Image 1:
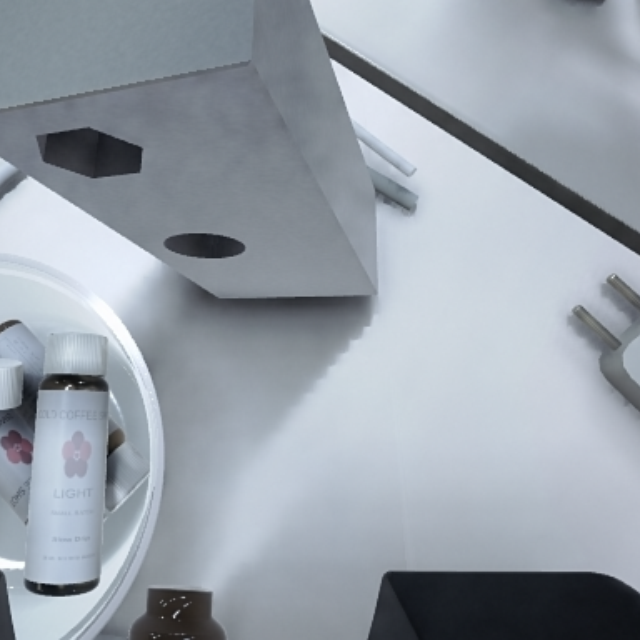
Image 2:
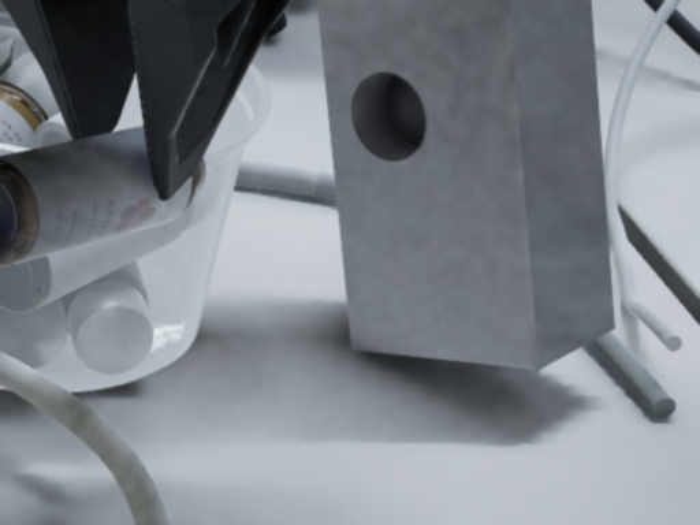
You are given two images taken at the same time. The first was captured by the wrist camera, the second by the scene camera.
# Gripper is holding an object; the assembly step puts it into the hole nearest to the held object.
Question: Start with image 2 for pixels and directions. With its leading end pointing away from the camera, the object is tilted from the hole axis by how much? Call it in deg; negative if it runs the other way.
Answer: 4
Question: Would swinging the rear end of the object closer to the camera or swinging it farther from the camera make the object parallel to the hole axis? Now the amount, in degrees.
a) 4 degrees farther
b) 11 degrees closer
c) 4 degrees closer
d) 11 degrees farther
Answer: a
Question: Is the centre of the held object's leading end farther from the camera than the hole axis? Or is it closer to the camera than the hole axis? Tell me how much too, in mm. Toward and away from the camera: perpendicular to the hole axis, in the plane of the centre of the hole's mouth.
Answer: 3.6 mm closer
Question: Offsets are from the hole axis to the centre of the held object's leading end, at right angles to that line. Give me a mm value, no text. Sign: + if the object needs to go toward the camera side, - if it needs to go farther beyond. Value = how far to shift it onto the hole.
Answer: -3.6
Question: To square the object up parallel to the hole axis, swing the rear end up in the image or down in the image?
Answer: Down
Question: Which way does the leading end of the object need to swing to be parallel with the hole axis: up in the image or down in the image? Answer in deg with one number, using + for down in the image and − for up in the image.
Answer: -3
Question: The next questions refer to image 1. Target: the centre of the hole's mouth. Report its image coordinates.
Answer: (204, 246)
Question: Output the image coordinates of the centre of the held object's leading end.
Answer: (180, 589)
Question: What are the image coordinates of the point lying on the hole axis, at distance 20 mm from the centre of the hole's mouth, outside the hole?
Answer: (200, 312)
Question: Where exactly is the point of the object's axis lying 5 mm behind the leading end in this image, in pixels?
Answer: (178, 612)
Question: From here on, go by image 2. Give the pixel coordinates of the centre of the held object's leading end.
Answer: (179, 168)
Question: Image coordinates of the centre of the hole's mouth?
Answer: (388, 116)
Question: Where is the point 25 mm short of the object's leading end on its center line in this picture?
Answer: (114, 184)
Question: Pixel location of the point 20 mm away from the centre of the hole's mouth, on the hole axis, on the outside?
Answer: (344, 132)
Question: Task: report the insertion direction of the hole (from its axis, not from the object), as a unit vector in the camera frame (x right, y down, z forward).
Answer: [0.58, -0.25, 0.77]
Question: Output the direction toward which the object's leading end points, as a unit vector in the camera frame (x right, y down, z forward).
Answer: [0.54, -0.18, 0.82]
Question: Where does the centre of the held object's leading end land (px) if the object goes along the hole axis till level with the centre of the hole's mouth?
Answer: (391, 95)
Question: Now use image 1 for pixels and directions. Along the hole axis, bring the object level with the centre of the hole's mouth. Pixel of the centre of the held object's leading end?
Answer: (202, 240)
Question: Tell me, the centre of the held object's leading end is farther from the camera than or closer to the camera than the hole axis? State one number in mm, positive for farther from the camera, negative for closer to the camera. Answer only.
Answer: -6.2
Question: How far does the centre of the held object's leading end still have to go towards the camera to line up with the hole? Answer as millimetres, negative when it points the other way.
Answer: -6.2
